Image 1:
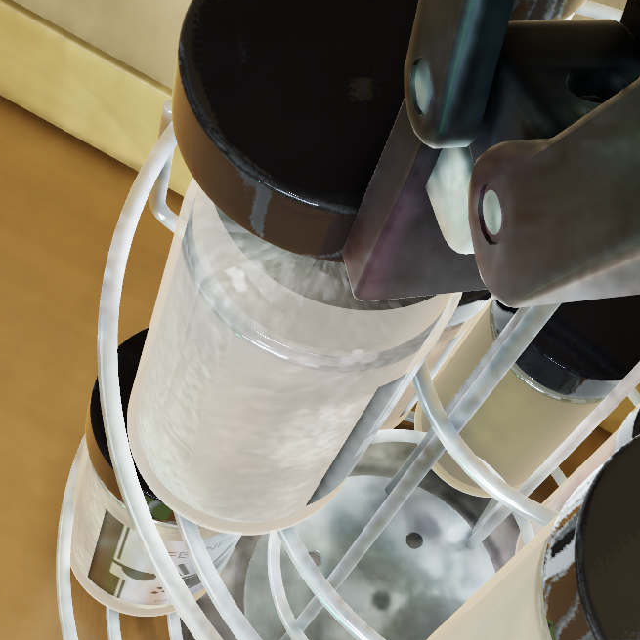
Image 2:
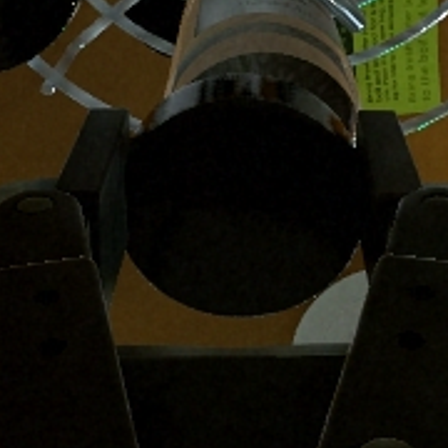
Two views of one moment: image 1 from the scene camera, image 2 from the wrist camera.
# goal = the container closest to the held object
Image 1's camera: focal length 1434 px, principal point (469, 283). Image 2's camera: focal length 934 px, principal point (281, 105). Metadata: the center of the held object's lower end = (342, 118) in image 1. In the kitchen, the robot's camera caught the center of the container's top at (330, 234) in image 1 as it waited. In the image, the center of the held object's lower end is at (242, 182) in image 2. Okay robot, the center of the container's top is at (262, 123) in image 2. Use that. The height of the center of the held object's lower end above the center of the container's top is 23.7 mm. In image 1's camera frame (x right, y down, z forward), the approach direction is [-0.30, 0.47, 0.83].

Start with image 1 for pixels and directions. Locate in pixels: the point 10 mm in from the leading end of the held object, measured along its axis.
(355, 73)
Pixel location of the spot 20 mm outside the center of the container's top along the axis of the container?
(363, 160)
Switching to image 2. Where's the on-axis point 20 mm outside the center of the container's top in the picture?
(265, 160)
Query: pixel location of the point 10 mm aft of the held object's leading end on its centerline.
(241, 209)
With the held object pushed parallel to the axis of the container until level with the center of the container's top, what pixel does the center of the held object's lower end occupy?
(241, 135)
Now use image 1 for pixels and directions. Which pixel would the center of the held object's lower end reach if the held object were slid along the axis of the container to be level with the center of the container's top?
(305, 209)
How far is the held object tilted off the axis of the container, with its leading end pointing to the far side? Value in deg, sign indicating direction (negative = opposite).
1
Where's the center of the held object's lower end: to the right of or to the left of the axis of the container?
left
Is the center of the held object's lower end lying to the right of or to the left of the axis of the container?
left
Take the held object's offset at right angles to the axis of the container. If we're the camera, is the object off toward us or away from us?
away from us
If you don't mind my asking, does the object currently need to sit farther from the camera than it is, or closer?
closer
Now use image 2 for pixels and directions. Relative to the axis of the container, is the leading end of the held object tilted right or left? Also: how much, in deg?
right, 1°
